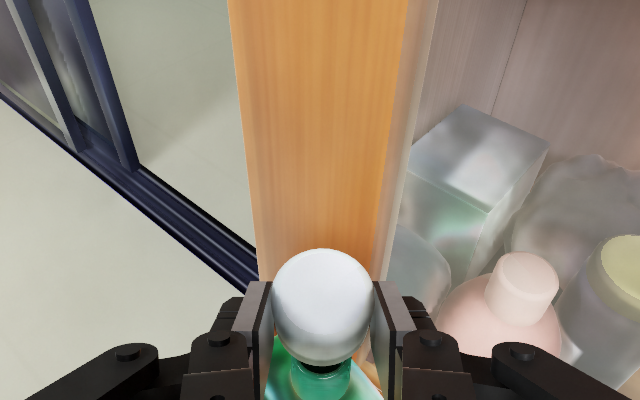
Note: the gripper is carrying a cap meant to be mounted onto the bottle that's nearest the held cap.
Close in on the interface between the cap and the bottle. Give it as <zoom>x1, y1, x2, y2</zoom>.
<zoom>250, 230, 420, 400</zoom>
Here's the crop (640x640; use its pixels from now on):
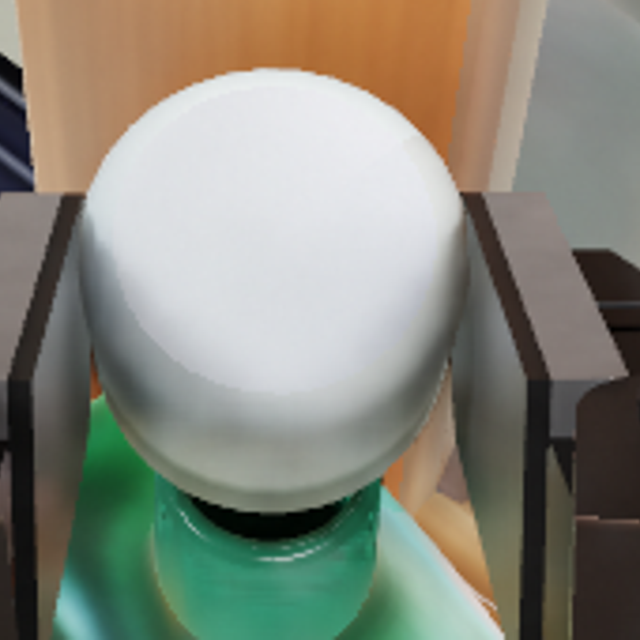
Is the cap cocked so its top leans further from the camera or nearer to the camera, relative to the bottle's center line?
Nearer
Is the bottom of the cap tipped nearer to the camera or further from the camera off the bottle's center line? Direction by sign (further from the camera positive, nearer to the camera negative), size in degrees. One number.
13.0
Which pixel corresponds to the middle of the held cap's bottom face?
(270, 332)
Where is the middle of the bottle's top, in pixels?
(269, 451)
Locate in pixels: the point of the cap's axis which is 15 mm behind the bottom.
(273, 273)
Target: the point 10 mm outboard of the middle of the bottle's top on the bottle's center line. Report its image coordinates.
(271, 398)
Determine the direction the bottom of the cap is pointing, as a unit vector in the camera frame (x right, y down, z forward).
[-0.01, 0.52, 0.85]
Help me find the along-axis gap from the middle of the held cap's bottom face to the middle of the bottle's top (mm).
21.3
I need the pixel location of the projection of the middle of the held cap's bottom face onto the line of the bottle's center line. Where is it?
(274, 333)
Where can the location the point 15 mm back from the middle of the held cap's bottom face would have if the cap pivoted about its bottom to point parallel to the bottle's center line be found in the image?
(274, 236)
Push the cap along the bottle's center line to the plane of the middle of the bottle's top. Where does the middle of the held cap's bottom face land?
(266, 450)
